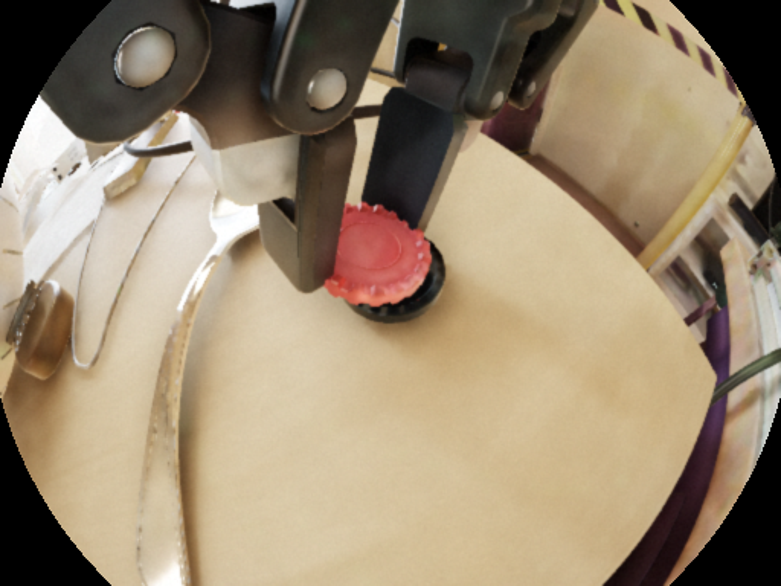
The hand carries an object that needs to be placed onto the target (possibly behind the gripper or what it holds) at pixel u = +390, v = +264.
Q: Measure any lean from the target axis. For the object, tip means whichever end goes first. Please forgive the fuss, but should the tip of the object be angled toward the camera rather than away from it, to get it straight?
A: No
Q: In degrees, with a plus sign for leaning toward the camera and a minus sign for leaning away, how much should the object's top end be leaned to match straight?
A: +3.7°
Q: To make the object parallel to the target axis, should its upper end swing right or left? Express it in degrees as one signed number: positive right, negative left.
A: -12.9
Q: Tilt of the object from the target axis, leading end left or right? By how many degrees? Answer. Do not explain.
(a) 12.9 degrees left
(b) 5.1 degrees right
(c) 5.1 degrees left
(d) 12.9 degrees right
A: a
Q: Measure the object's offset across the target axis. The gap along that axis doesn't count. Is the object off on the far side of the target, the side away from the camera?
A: No
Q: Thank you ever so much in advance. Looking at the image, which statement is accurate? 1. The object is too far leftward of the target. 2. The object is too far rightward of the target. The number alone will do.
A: 1
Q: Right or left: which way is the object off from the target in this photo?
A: It's off to the left.
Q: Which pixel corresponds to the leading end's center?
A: (366, 255)
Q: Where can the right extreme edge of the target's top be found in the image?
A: (445, 262)
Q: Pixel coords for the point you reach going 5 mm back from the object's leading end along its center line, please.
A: (369, 241)
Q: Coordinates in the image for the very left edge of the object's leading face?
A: (304, 249)
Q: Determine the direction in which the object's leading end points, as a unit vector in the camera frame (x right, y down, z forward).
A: [-0.22, 0.58, 0.79]
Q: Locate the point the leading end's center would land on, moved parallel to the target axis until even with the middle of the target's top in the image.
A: (368, 272)
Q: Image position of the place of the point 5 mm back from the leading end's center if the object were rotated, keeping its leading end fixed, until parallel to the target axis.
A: (365, 242)
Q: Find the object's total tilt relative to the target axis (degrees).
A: 13.4 degrees
